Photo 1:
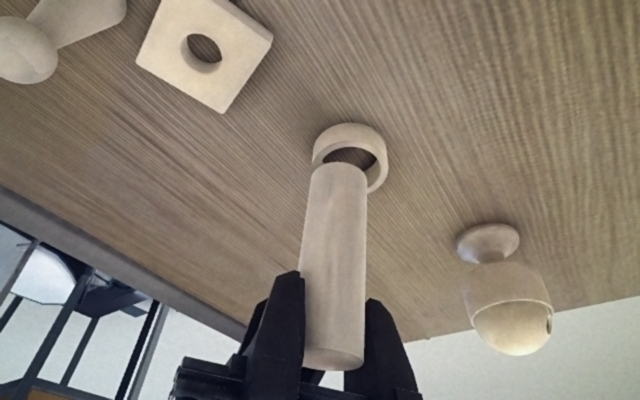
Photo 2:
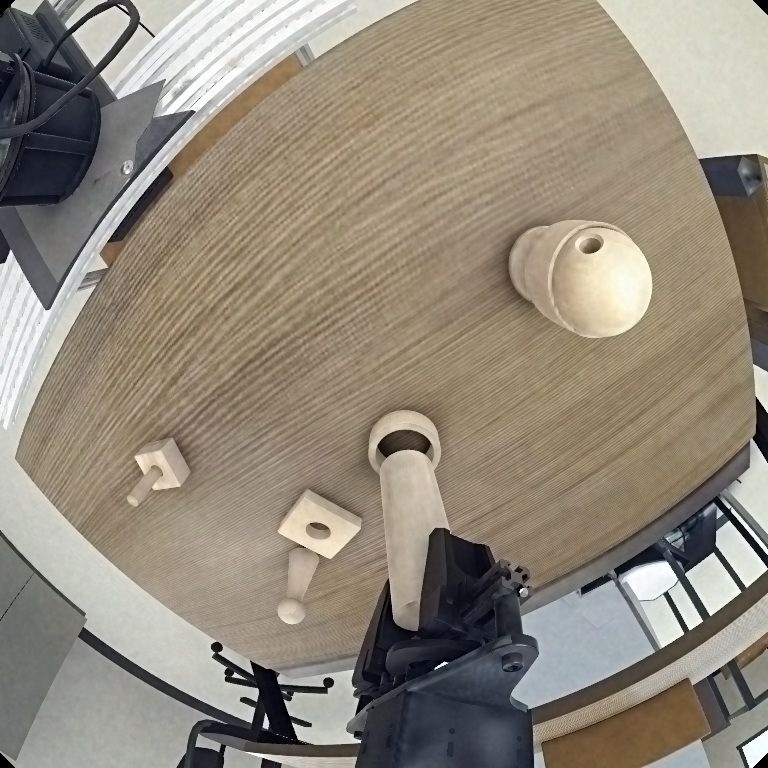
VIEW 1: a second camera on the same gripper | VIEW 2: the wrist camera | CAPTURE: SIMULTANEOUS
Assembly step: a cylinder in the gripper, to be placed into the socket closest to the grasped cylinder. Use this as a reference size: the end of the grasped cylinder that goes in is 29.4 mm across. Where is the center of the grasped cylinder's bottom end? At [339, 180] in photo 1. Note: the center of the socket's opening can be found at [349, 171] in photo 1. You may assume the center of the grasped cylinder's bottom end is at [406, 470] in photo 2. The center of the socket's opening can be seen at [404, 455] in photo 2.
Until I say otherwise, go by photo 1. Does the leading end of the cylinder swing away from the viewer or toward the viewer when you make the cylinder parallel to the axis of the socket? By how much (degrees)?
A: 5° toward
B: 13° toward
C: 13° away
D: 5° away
D
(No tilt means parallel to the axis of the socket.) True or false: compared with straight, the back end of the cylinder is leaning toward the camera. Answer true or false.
false
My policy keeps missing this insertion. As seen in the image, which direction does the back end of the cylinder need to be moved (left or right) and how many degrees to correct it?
Right, 3 degrees
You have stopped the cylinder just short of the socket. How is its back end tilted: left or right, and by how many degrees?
Left, 3°
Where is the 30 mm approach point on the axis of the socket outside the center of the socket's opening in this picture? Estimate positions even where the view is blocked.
[350, 213]
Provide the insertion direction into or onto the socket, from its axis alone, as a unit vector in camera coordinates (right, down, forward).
[0.04, -0.73, 0.68]
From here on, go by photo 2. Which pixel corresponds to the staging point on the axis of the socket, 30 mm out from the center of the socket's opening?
[406, 489]
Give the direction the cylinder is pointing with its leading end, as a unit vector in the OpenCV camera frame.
[-0.07, -0.44, 0.90]
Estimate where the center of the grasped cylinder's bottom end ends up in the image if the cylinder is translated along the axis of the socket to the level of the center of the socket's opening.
[405, 463]
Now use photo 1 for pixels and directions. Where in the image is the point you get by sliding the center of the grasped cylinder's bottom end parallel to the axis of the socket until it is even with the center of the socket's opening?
[339, 171]
